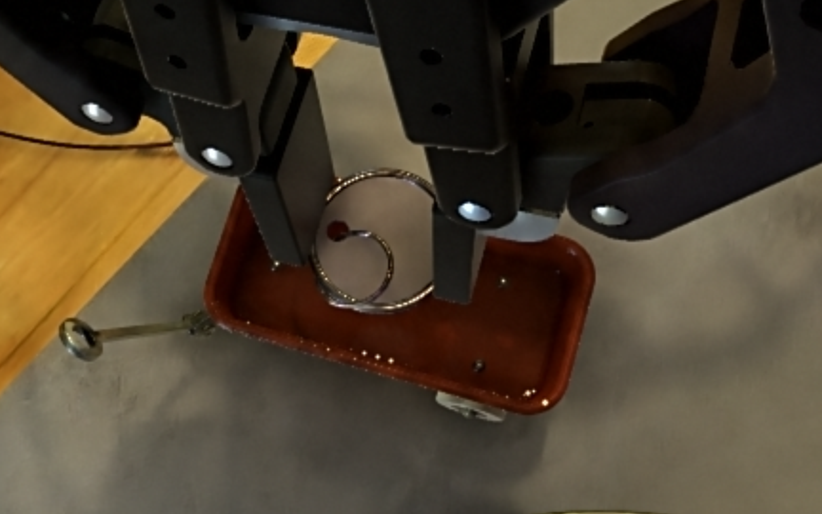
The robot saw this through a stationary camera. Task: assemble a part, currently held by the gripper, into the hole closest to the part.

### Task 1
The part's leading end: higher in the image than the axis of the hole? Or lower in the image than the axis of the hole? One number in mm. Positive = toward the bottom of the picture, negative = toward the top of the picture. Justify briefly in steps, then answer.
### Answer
Lower end at (377, 244), hole at (397, 282)
Gap along the axis ≈ 59.4 mm
Pushed straight in, it lands at (380, 308)
Its miss has a component of 25.8 px toward the bottom of the picture
Scale that way ≈ 3.63 px/mm
Offset = 25.8 / 3.63 = 7.1 mm
So: 7.1

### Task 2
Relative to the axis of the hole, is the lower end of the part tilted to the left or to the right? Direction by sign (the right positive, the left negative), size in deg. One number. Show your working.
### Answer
Lower end at (377, 244)
10 mm back along its center line: (374, 222)
If it were straight, that would be at (376, 228)
The difference has a component of 2.6 px to the left
At about 5.27 px/mm, that's 2.6 / 5.27 = 0.5 mm
Its back end leans asin(0.5 / 10) = 3° that way, so its lower end points to the right
So: 3

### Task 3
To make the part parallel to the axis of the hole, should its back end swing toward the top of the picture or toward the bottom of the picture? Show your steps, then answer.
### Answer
Lower end at (377, 244)
10 mm back along its center line: (374, 222)
If it were straight, that would be at (376, 228)
The difference has a component of 6.4 px toward the top of the picture
At about 5.06 px/mm, that's 6.4 / 5.06 = 1.3 mm
Its back end leans asin(1.3 / 10) = 7° that way, so its lower end points toward the bottom of the picture
So: down
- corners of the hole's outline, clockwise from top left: (254, 163), (592, 252), (550, 410), (206, 311)
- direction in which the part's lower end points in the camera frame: [0.12, 0.29, 0.95]
